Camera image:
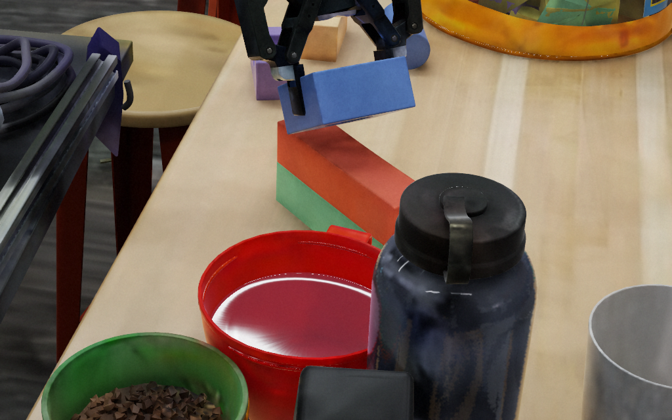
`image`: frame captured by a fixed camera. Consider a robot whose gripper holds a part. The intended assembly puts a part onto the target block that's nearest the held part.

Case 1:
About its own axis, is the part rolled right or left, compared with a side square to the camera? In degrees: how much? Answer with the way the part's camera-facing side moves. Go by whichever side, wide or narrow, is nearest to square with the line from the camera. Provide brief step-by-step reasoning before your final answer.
Across its lower end, its midline runs from (304, 130) to (395, 112)
Square to the camera, that would run from (300, 131) to (399, 110)
So it's rolled about 24° right
Answer: right, 24°

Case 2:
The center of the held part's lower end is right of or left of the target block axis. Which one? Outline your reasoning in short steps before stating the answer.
Lower end at (350, 121), target block at (352, 156)
Gap along the axis ≈ 27.7 mm
Pushed straight on, it lands at (348, 152)
Its miss has a component of 3.9 px left
Scale that way ≈ 1.32 px/mm
Offset = 3.9 / 1.32 = 3.0 mm
Answer: left

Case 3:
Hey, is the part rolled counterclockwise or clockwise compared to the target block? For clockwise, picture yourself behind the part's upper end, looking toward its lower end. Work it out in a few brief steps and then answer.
Across its lower end, its midline runs from (304, 130) to (395, 112)
Matched to the target block, that would run from (308, 129) to (390, 113)
So it's rolled about 11° clockwise
Answer: clockwise

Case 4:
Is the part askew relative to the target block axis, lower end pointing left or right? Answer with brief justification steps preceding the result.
Lower end at (350, 121)
30 mm back along its center line: (342, 81)
If it were straight, that would be at (352, 85)
The difference has a component of 10.4 px left
At about 1.35 px/mm, that's 10.4 / 1.35 = 7.7 mm
Its upper end leans asin(7.7 / 30) = 15° that way, so its lower end points right
Answer: right

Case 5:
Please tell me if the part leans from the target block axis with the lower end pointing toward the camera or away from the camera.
toward

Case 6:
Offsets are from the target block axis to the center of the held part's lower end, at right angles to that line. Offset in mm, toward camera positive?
-4.5 mm

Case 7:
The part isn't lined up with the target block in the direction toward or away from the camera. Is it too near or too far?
Too far

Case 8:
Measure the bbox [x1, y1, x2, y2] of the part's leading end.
[286, 106, 417, 135]

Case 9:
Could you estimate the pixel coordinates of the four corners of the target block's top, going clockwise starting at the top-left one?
(276, 121), (315, 108), (435, 193), (394, 209)

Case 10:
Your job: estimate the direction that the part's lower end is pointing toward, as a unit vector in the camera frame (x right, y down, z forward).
[0.20, 0.98, 0.04]
